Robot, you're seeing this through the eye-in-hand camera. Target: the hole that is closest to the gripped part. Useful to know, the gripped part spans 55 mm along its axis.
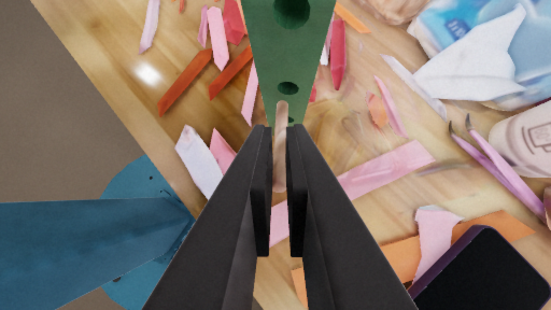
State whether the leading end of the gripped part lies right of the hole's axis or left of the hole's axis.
left
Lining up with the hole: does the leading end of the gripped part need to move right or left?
right
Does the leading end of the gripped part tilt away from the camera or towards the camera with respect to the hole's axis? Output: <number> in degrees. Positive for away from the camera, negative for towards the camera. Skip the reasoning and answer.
23
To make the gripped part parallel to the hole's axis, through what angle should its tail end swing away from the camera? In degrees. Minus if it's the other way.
23
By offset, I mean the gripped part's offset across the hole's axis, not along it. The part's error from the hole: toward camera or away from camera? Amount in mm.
Away from camera, 4.0 mm.
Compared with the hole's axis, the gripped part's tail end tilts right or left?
right
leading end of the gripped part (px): (282, 104)
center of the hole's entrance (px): (287, 88)
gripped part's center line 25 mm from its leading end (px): (280, 136)
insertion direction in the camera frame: [0.14, -0.97, 0.21]
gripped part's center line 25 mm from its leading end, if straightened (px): (276, 144)
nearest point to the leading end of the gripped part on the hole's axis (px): (286, 101)
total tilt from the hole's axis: 23 degrees
